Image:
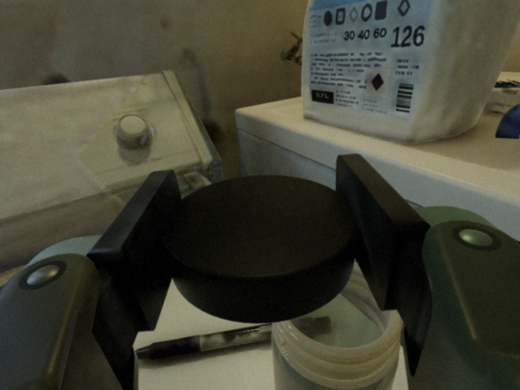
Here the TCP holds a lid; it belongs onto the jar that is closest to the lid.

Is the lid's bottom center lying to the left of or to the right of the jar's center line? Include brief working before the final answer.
Bottom at (261,249), jar at (335,296)
Gap along the axis ≈ 27.4 mm
Pushed straight on, it lands at (267,313)
Its miss has a component of 68.2 px to the left
Scale that way ≈ 2.94 px/mm
Offset = 68.2 / 2.94 = 23.2 mm
Answer: Left
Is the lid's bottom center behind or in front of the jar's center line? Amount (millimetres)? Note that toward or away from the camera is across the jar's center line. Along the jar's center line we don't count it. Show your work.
Bottom at (261,249), jar at (335,296)
Gap along the axis ≈ 27.4 mm
Pushed straight on, it lands at (267,313)
Its miss has a component of 20.0 px toward the viewer
Scale that way ≈ 2.36 px/mm
Offset = 20.0 / 2.36 = 8.5 mm
Answer: 8.5 mm in front
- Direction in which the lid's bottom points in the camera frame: [0.06, 0.88, 0.47]
